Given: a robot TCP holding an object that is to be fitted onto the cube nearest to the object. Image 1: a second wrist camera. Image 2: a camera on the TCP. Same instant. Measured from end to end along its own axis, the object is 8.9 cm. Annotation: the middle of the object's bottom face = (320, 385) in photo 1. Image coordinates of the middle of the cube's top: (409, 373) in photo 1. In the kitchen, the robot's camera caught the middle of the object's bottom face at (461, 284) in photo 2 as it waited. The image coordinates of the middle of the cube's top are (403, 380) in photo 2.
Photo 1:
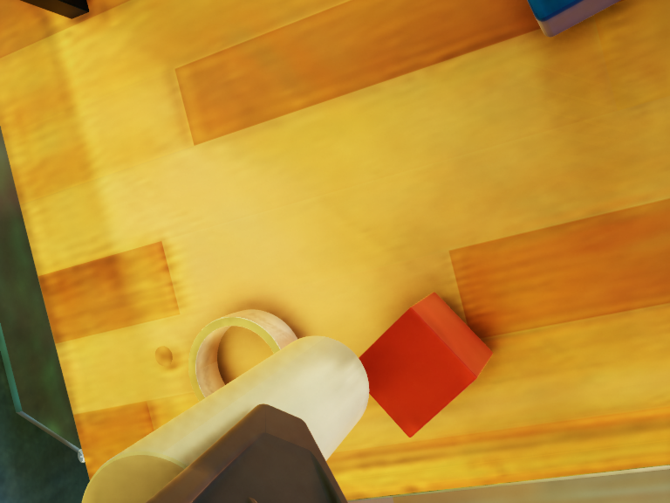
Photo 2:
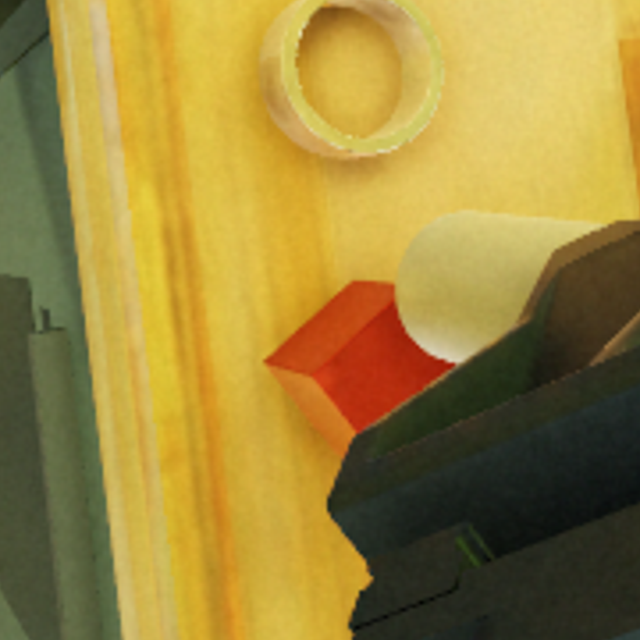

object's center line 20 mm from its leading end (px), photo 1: (295, 407)
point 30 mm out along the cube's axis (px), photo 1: (378, 402)
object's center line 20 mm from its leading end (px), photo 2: (513, 295)
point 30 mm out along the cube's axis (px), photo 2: (475, 396)
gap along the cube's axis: 20.6 mm
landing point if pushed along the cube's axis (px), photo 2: (414, 282)
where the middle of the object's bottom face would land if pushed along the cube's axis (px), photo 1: (346, 367)
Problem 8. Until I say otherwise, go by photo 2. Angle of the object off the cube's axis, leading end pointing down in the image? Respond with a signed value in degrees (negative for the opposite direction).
-4.2
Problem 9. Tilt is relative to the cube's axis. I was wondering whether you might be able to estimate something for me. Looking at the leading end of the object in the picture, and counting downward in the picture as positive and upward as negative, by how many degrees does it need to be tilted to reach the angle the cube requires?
+4.2°
